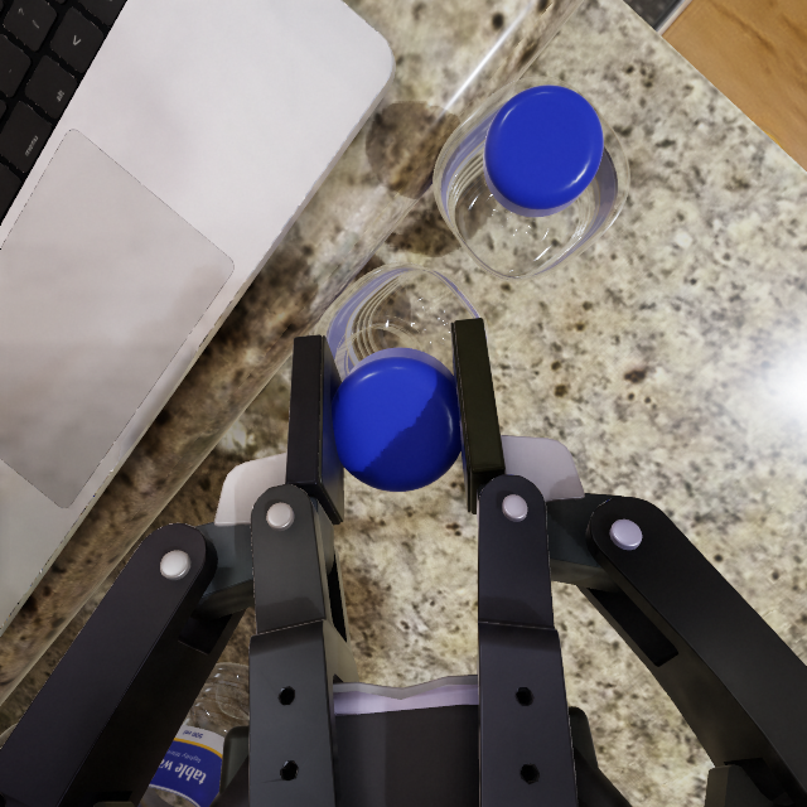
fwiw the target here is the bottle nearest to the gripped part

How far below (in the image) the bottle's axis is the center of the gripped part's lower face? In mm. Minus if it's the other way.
5.1
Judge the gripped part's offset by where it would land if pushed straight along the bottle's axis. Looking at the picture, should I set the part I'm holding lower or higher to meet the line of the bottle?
higher
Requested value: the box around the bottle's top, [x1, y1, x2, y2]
[333, 328, 416, 412]
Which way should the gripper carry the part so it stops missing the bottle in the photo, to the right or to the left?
It should carry it to the left.
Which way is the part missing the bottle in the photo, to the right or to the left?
It's missing it to the right.
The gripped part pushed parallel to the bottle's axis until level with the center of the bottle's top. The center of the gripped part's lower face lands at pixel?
(415, 388)
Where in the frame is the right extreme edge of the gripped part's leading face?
(463, 410)
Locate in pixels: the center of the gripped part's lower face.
(400, 410)
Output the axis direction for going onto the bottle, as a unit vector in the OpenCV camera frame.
[0.14, -0.19, 0.97]
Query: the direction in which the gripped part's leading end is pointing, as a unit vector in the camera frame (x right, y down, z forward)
[0.05, -0.20, 0.98]
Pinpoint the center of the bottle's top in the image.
(374, 371)
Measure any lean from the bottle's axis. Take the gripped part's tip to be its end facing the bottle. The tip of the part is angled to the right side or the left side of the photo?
It is angled to the left side.
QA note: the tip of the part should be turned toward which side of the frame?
Right
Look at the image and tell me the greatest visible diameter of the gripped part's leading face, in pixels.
126 px
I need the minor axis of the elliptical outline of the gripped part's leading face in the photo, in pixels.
122 px
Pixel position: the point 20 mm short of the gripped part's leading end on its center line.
(395, 430)
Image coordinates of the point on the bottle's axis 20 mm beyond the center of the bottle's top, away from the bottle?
(360, 381)
